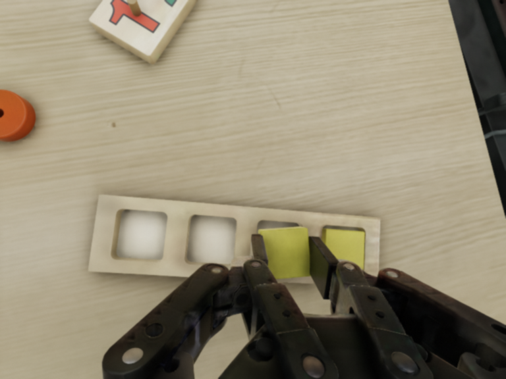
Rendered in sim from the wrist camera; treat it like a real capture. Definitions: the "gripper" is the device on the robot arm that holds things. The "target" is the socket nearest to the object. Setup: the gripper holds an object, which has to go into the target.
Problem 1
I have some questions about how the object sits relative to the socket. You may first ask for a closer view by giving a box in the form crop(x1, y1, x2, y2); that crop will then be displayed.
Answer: crop(240, 200, 340, 300)
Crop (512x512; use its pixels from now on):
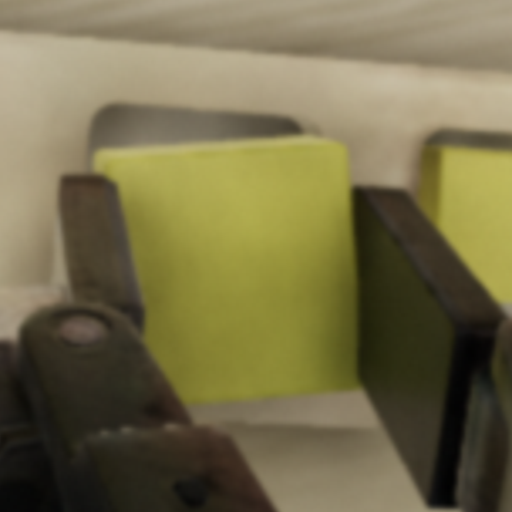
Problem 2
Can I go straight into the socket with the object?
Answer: Not yet. Turn the object 8° clockwise, as seen from its tail end. Then slide it straight in.
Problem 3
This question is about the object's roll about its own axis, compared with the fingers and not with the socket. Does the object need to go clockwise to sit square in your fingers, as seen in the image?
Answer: Yes
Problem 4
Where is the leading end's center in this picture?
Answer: (210, 255)
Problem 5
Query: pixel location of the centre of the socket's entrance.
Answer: (200, 232)
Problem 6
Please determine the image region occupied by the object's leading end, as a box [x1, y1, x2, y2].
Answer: [91, 134, 329, 379]
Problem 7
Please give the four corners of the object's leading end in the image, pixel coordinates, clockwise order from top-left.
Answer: (91, 149), (312, 134), (329, 360), (105, 379)
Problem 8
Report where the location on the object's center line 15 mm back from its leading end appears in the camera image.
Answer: (234, 273)
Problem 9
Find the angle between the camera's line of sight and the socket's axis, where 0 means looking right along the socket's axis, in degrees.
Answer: 14°
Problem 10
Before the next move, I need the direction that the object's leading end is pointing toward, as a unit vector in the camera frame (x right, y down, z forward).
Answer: [-0.09, 0.09, 0.99]
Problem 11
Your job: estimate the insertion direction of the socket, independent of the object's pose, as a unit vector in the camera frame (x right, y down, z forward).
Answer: [-0.11, 0.09, 0.99]
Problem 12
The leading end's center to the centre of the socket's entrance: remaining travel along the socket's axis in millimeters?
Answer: Hard to tell from nearly end-on: probably 1 to 22 mm. A side view would help.
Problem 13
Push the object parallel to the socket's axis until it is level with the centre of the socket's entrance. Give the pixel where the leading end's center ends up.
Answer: (188, 240)
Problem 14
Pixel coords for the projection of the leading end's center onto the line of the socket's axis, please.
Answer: (223, 246)
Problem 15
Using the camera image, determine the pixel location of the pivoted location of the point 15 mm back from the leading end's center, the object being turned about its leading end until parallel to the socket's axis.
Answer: (236, 272)
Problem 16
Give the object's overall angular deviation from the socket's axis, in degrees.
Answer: 1°
